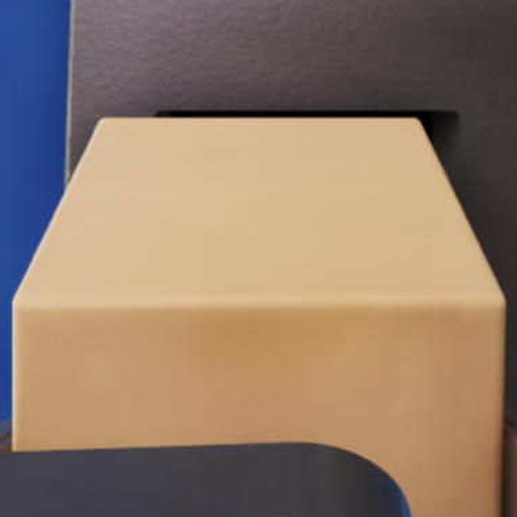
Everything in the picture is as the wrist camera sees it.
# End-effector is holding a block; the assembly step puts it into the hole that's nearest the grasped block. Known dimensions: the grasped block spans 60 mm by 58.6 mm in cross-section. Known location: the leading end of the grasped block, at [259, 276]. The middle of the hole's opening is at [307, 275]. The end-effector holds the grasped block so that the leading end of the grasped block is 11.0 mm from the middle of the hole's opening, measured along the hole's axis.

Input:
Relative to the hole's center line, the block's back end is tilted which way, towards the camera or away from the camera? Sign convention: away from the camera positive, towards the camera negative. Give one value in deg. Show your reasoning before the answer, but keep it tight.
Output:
If it were straight, the block would be seen about 18° from end-on
It's seen about 29° from end-on
Its back end leans 29 - 18 = 11° away from the camera, so its leading end points towards the camera
So: +11

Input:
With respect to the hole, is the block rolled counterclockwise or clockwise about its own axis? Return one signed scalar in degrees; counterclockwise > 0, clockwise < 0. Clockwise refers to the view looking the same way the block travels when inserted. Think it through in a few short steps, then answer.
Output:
Across its leading end, its midline runs from [99, 276] to [417, 275]
Matched to the hole, that would run from [99, 276] to [417, 275]
So it's rolled about 0°
So: 0

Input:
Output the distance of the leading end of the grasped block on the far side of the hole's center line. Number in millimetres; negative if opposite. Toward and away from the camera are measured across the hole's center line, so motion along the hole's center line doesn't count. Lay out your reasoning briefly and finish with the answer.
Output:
Leading end at [259, 276], hole at [307, 275]
Gap along the axis ≈ 11.0 mm
Pushed straight in, it lands at [259, 256]
Its miss has a component of 22.3 px towards the camera
Scale that way ≈ 5.38 px/mm
Offset = 22.3 / 5.38 = 4.1 mm
So: -4.1

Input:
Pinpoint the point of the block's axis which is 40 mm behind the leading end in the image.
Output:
[258, 426]

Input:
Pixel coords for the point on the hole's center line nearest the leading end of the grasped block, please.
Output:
[310, 295]

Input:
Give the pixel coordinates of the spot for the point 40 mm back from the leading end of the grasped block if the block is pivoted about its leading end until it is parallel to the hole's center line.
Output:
[257, 372]
